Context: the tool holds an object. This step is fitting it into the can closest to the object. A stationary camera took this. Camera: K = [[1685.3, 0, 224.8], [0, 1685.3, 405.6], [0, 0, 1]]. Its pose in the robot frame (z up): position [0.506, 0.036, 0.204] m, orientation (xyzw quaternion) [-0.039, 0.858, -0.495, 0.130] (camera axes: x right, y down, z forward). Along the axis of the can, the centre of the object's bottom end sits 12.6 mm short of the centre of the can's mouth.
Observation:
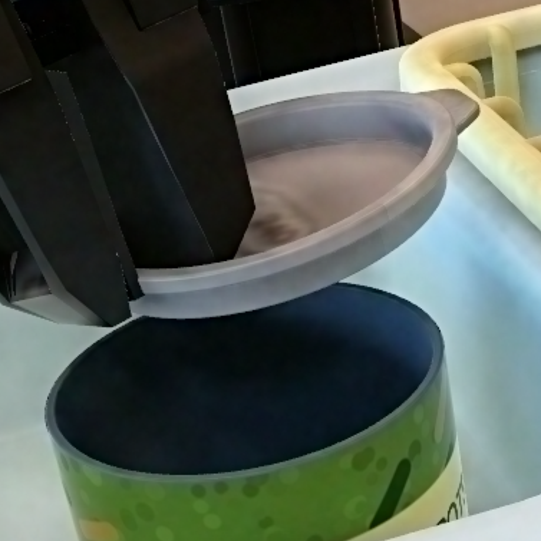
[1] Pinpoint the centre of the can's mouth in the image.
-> (241, 370)
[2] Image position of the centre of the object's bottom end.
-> (273, 227)
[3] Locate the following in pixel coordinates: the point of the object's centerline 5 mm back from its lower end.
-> (264, 200)
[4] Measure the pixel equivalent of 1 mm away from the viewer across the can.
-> 2.9
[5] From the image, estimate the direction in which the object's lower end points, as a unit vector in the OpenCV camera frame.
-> [0.30, 0.83, 0.48]
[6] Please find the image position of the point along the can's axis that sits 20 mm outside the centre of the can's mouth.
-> (218, 254)
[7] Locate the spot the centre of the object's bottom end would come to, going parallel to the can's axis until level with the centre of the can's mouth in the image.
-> (285, 295)
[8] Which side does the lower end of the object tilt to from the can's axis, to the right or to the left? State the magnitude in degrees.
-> 7° right
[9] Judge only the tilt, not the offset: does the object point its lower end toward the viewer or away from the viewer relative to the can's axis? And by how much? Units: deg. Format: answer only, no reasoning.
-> 1° away
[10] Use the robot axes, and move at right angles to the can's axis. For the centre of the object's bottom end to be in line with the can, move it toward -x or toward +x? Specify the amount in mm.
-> 2.7 mm +x
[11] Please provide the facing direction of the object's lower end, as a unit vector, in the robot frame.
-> [-0.11, -0.04, -0.99]
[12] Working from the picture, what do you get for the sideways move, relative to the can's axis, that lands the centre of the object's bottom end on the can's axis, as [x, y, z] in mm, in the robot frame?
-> [2.7, 25.5, 0.0]
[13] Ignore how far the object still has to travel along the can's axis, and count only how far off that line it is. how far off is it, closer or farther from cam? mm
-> farther, 23.9 mm
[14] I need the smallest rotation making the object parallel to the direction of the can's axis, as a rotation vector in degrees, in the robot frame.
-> [2, -6, 0]
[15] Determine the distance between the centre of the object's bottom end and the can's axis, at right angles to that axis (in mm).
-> 25.6
